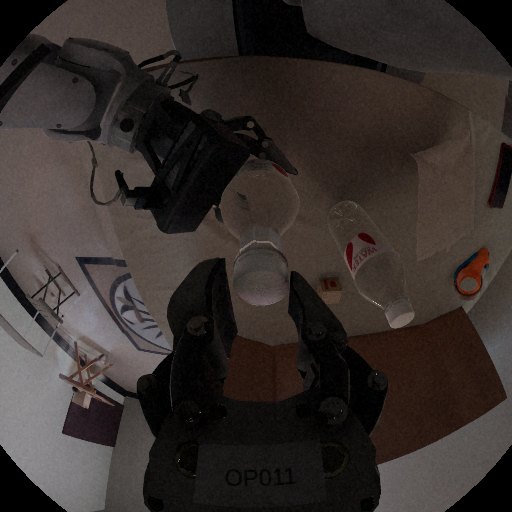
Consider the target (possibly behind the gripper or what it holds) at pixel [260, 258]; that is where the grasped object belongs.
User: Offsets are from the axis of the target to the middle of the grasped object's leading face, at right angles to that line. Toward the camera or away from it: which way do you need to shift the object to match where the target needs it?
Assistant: Toward
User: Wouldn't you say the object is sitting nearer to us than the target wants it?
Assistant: No
